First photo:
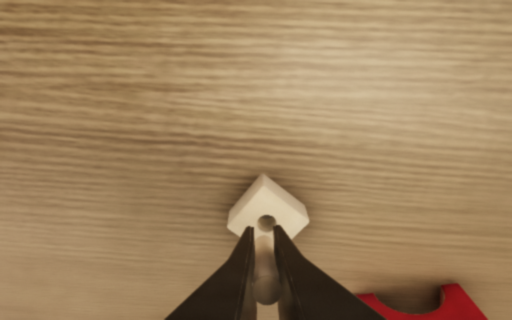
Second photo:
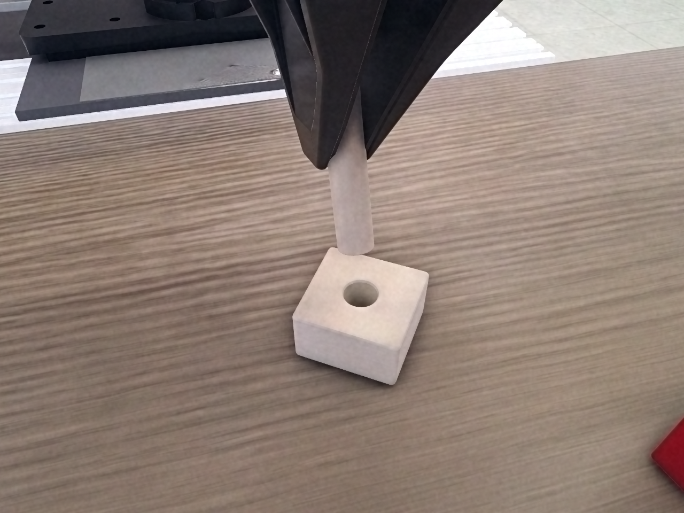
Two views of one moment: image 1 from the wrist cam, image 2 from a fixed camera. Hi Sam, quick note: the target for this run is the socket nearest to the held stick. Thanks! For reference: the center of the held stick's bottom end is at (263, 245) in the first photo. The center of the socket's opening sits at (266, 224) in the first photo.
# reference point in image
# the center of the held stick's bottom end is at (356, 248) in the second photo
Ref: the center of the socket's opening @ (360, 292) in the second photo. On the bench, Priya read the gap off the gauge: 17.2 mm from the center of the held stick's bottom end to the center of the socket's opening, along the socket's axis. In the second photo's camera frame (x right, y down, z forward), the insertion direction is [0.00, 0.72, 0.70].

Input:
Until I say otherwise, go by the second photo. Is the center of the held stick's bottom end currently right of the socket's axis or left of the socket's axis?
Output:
left

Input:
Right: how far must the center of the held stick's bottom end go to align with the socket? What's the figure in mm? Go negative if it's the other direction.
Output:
2

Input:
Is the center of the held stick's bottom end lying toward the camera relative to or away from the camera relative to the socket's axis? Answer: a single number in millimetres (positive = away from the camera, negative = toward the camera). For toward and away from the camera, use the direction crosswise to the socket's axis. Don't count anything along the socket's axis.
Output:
-1

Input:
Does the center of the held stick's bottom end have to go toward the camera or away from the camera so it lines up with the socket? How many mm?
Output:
1 mm away

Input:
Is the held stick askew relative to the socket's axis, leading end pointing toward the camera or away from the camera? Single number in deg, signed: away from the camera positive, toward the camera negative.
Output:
-17

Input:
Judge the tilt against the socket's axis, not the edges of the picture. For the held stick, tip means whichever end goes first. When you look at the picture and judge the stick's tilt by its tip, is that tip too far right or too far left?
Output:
The tip is too far right.

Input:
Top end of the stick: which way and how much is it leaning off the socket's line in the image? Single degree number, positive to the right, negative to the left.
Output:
-7°
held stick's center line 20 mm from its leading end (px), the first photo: (264, 259)
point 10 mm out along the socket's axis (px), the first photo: (267, 235)
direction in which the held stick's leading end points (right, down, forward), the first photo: [0.01, -0.02, 1.00]
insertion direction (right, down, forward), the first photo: [0.00, -0.34, 0.94]
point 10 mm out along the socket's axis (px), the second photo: (361, 266)
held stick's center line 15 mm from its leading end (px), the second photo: (350, 190)
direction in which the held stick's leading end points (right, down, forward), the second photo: [0.10, 0.89, 0.44]
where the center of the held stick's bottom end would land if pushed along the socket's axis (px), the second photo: (354, 294)
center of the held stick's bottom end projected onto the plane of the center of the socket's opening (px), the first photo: (263, 224)
